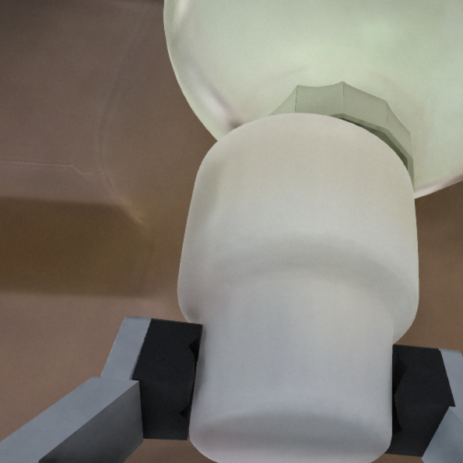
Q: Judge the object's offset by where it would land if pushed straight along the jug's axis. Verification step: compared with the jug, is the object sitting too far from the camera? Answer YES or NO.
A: NO

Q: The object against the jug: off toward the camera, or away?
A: toward the camera

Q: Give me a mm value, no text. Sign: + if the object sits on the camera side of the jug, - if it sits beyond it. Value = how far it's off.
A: 11

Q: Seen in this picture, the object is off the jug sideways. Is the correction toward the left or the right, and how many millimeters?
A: Toward the right, 7 mm

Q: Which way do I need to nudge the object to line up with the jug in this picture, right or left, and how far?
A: Right, 7 mm
